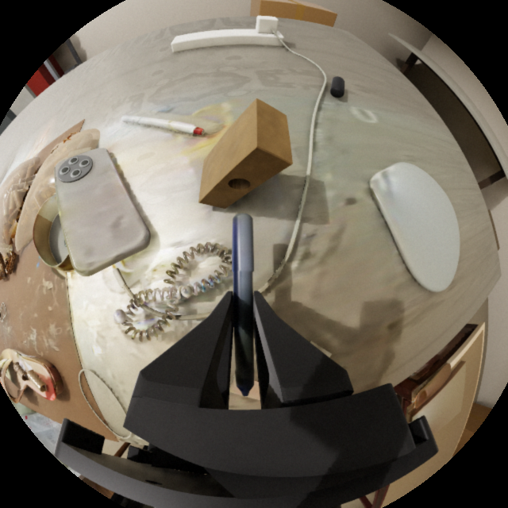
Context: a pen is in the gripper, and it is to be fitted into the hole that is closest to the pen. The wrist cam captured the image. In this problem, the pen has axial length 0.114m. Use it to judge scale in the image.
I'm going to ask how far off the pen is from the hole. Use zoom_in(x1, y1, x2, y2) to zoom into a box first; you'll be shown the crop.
zoom_in(170, 160, 330, 320)
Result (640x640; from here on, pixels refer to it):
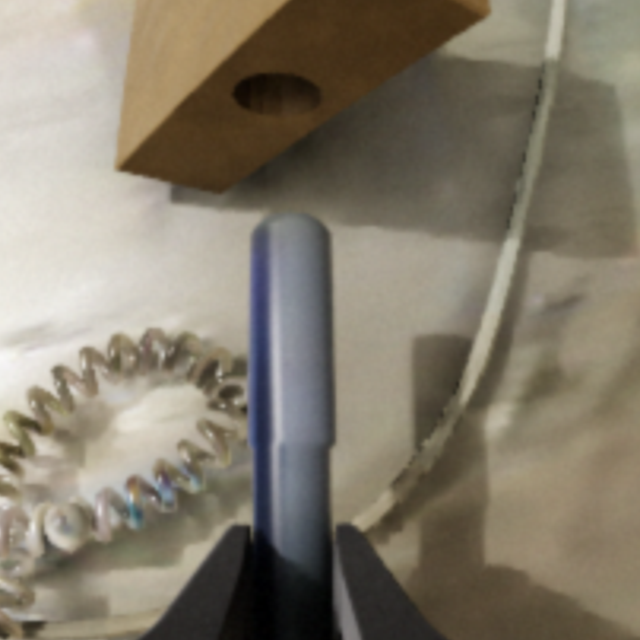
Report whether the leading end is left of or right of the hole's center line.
right
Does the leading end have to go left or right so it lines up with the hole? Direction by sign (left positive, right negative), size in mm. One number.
2.9
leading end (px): (291, 222)
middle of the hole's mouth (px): (277, 95)
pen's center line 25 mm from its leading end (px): (291, 380)
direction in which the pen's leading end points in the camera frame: [-0.01, -0.98, 0.17]
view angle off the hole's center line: 60°
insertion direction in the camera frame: [0.00, -0.98, 0.17]
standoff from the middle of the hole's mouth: 23.8 mm
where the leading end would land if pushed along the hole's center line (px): (294, 91)
